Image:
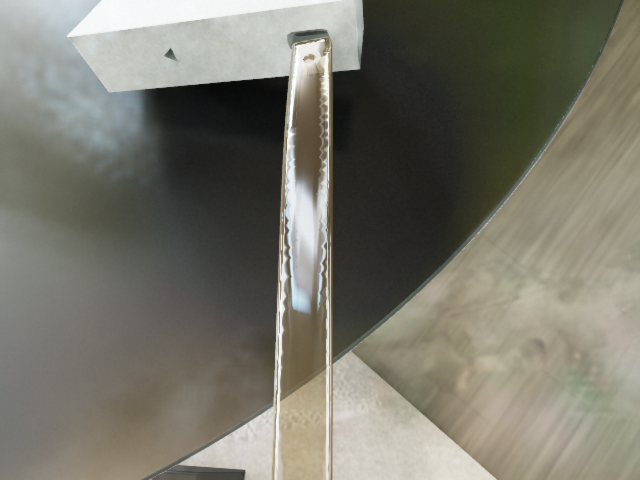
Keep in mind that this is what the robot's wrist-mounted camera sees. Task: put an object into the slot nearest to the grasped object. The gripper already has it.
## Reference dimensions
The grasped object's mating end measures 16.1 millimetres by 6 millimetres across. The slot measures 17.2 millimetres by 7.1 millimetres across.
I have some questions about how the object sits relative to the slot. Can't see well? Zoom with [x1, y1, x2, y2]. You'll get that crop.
[220, 10, 360, 150]
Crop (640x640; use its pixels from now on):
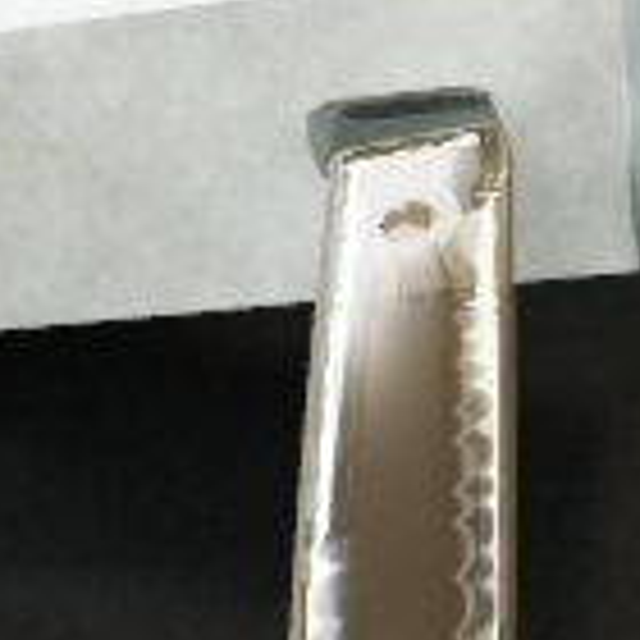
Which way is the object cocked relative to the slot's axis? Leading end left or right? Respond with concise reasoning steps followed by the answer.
Leading end at [420, 156]
50 mm back along its center line: [408, 584]
If it were straight, that would be at [329, 542]
The difference has a component of 87.2 px right
At about 14.4 px/mm, that's 87.2 / 14.4 = 6.1 mm
Its back end leans asin(6.1 / 50) = 7° that way, so its leading end points left
Final answer: left
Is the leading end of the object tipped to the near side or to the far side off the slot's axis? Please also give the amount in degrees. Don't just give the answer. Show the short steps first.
Leading end at [420, 156]
50 mm back along its center line: [408, 584]
If it were straight, that would be at [329, 542]
The difference has a component of 22.0 px to the far side
At about 11.17 px/mm, that's 22.0 / 11.17 = 2.0 mm
Its back end leans asin(2.0 / 50) = 2° that way, so its leading end points to the near side
Final answer: near side, 2°
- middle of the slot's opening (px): [403, 135]
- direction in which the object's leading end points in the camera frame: [0.01, -0.88, 0.47]
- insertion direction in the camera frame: [0.11, -0.84, 0.53]
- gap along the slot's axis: 1.9 mm
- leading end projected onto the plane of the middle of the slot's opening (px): [423, 144]
